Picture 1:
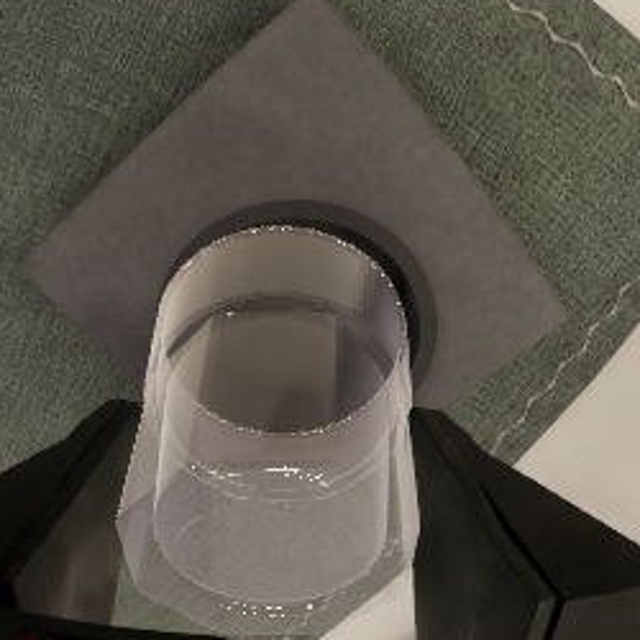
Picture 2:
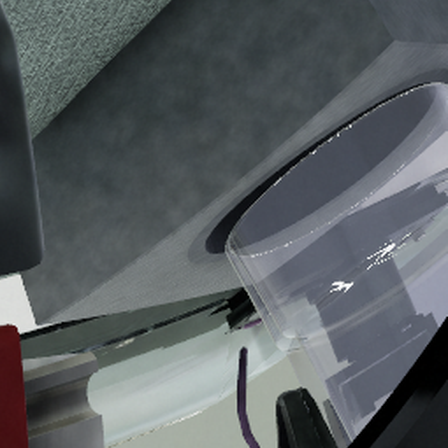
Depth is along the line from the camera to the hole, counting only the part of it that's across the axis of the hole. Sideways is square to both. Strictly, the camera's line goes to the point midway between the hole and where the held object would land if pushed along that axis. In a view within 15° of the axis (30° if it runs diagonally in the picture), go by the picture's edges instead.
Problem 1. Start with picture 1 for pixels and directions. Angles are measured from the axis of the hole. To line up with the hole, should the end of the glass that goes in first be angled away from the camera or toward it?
away

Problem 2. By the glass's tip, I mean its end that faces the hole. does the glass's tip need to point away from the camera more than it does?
yes

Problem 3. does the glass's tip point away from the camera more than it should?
no

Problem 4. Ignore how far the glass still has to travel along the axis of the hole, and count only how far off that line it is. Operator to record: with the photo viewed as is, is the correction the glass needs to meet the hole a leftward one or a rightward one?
Rightward
